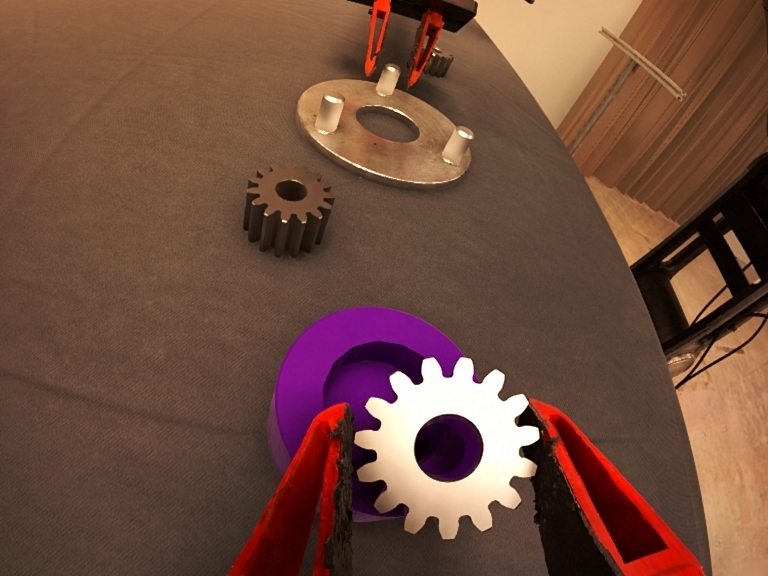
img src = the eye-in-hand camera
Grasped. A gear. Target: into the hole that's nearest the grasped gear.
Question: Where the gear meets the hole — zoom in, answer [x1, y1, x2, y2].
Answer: [200, 186, 590, 576]
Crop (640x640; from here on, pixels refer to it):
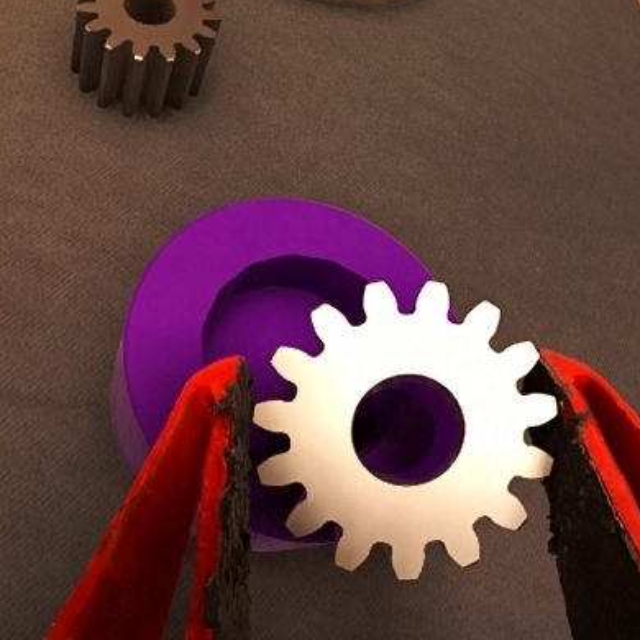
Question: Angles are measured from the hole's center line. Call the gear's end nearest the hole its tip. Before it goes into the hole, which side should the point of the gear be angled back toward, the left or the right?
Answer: It should be angled back toward the left.
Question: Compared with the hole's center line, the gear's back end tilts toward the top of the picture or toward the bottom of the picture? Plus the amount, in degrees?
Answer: 13 deg down
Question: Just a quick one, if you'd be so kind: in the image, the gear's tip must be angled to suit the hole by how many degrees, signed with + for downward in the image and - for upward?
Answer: +13°
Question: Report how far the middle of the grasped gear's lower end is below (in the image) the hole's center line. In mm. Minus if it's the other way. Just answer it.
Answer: +16.9
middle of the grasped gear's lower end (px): (391, 431)
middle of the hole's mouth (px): (313, 355)
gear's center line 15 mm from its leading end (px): (400, 430)
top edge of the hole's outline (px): (312, 256)
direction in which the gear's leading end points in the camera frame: [0.05, 0.40, 0.91]
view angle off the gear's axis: 5 deg
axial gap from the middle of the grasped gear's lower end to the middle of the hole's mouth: 10.5 mm
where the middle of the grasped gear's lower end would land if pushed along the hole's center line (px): (366, 444)
